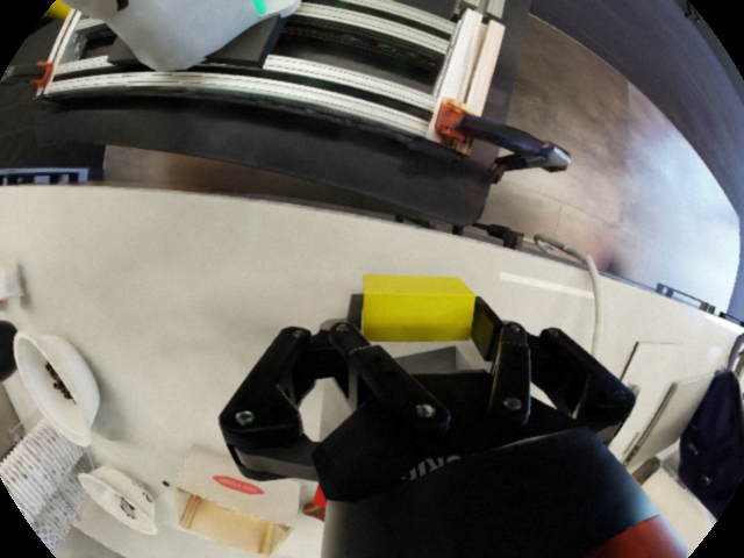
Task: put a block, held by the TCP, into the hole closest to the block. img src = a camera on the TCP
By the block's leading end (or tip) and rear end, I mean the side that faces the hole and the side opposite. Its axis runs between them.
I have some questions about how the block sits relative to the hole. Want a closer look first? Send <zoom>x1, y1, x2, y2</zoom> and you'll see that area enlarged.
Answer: <zoom>360, 250, 530, 420</zoom>
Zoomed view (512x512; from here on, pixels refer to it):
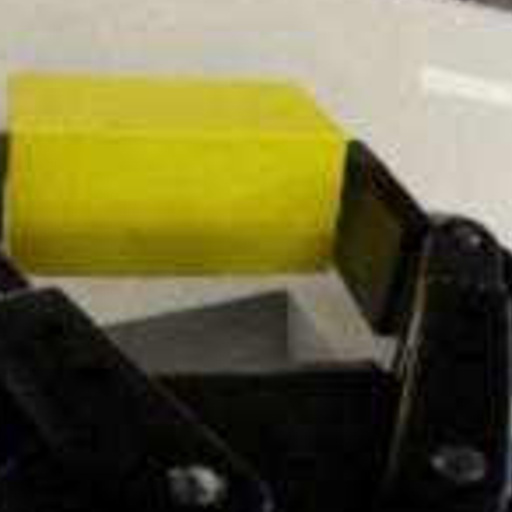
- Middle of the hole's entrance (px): [172, 350]
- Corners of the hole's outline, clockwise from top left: [19, 339], [287, 287], [337, 356], [30, 421]
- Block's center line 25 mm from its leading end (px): [174, 123]
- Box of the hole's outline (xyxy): [19, 287, 337, 421]
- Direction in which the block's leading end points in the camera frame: [-0.04, 0.94, 0.33]
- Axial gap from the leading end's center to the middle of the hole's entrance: 0.026 m
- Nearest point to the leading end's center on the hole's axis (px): [161, 241]
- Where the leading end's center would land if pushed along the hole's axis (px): [172, 350]
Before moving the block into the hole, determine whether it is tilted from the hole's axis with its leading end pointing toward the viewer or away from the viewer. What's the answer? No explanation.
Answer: Away
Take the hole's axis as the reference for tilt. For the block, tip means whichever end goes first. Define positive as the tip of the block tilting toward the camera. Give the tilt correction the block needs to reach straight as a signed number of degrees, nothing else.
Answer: 2
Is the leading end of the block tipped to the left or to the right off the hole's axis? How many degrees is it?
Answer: Left, 11 degrees
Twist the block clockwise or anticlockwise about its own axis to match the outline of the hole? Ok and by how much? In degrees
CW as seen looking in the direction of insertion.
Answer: Anticlockwise, 4 degrees
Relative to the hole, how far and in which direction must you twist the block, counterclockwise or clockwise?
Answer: Twist it 4° counterclockwise.
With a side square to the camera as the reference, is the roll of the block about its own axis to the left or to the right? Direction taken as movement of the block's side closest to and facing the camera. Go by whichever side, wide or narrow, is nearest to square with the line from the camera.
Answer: Right
